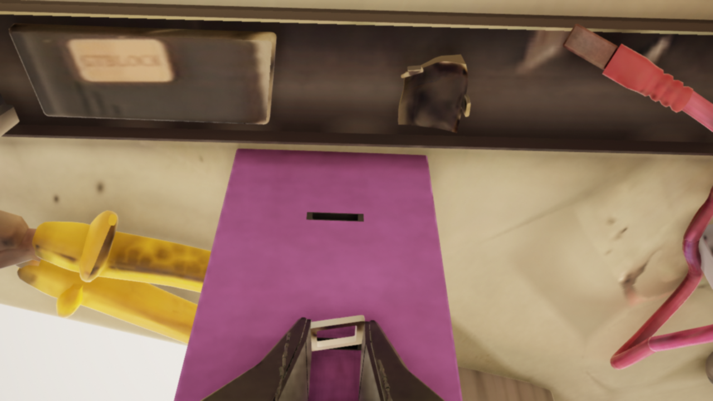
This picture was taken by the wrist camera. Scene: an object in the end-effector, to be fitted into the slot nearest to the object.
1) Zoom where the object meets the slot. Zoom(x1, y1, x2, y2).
zoom(240, 261, 380, 401)
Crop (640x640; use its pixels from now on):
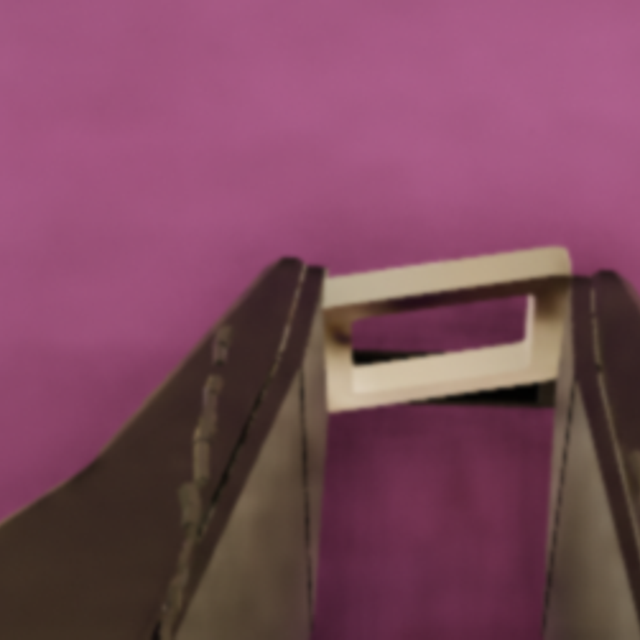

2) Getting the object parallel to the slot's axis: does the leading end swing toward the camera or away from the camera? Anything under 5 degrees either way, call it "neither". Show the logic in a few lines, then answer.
Leading end at [439, 382]
10 mm back along its center line: [443, 304]
If it were straight, that would be at [443, 270]
The difference has a component of 31.6 px toward the camera
At about 15.4 px/mm, that's 31.6 / 15.4 = 2.1 mm
Its tail end leans asin(2.1 / 10) = 12° that way, so its leading end points away from the camera
Final answer: Toward

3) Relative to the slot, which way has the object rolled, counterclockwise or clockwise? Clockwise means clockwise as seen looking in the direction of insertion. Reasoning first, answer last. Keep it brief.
Across its leading end, its midline runs from [316, 400] to [560, 364]
Matched to the slot, that would run from [315, 379] to [562, 386]
So it's rolled about 11° counterclockwise
Final answer: Counterclockwise

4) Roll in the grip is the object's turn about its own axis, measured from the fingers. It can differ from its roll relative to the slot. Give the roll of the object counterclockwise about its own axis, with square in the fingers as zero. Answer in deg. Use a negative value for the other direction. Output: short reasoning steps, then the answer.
Across its leading end, its midline runs from [316, 400] to [560, 364]
Square in the fingers, that would run from [316, 375] to [562, 390]
So it's rolled about 13° counterclockwise
Final answer: 13

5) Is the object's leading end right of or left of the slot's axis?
Right

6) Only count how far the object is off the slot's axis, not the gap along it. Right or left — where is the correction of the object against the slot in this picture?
Left

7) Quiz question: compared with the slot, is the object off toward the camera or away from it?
Toward it

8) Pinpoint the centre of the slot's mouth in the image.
[412, 377]

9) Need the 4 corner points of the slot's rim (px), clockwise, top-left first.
[285, 352], [540, 360], [540, 402], [282, 395]

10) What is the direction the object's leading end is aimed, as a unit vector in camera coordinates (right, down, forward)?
[-0.05, 0.60, 0.80]

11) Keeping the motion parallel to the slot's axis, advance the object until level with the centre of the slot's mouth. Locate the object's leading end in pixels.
[436, 460]
